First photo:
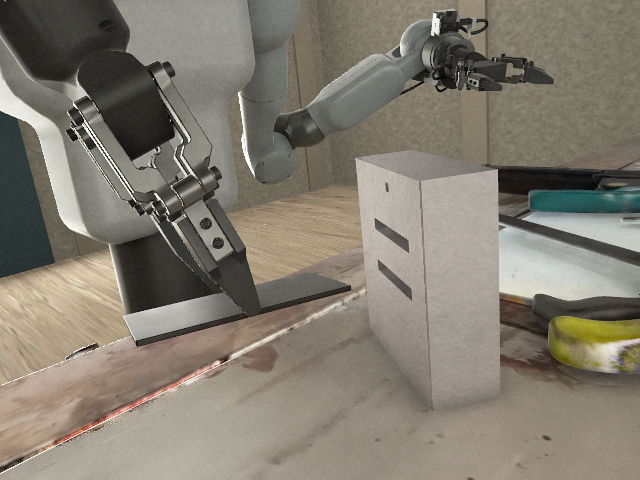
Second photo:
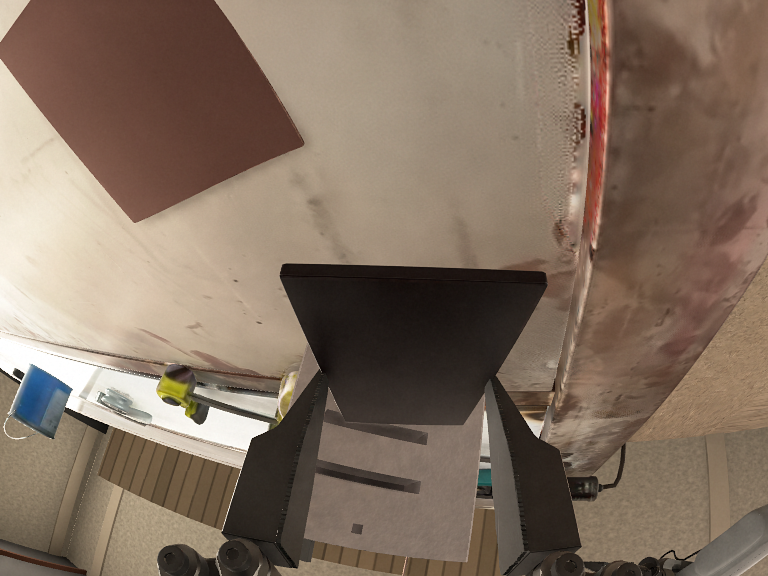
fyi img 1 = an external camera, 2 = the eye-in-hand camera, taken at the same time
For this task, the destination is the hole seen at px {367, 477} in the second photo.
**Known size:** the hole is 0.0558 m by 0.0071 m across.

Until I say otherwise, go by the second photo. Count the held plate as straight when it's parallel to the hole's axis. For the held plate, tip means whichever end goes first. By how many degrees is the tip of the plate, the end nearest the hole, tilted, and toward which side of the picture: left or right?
15° to the right
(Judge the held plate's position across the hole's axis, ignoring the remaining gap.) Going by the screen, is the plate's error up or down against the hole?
The error is up on the screen.
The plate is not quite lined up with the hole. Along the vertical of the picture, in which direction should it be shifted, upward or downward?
Downward
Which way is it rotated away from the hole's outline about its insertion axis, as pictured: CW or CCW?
CCW
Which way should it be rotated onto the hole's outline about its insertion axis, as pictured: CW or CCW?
CW
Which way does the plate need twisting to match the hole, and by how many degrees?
Clockwise, 7°
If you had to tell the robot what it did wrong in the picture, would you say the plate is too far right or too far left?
I'd say it's too far right.
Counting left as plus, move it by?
8.6 mm
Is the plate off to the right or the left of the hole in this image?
The right
